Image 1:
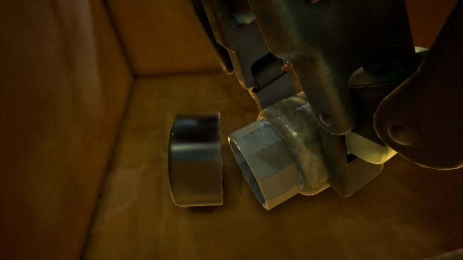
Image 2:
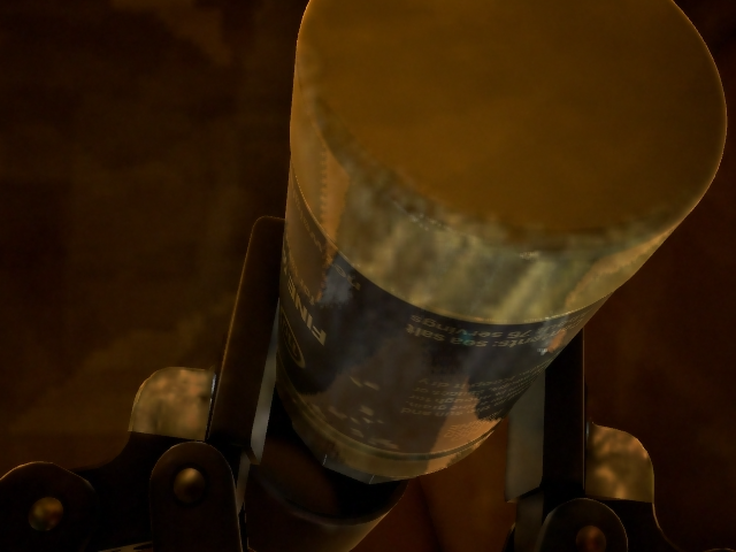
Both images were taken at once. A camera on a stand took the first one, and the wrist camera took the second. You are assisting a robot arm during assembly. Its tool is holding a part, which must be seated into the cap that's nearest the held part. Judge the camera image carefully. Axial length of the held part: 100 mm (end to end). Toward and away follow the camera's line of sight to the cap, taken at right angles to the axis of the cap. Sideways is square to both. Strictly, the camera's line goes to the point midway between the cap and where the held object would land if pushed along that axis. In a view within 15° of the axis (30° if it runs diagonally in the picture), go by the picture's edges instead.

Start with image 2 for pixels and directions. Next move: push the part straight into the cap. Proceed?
No. Tilt the part's tail end 6° right and 24° farther from the camera, pivoting on its leading end. Shift the part 4 mm left and 7 mm closer to the camera. Then slide it straight in.
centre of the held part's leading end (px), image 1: [246, 171]
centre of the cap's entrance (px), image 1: [221, 156]
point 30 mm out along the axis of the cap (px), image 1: [281, 154]
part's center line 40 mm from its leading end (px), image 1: [316, 133]
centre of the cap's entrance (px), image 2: [324, 429]
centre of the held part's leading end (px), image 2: [376, 394]
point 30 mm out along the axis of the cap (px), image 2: [387, 347]
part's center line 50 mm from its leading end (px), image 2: [421, 286]
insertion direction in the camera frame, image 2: [-0.44, 0.65, 0.62]
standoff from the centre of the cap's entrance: 12 mm
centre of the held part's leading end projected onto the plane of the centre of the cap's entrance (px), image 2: [353, 423]
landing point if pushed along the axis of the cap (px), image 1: [221, 172]

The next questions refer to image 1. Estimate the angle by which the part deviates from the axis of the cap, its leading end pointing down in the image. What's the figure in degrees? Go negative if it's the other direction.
25

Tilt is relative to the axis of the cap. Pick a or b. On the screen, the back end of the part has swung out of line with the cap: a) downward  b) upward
b

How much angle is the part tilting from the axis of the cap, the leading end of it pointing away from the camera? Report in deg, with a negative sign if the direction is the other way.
-1
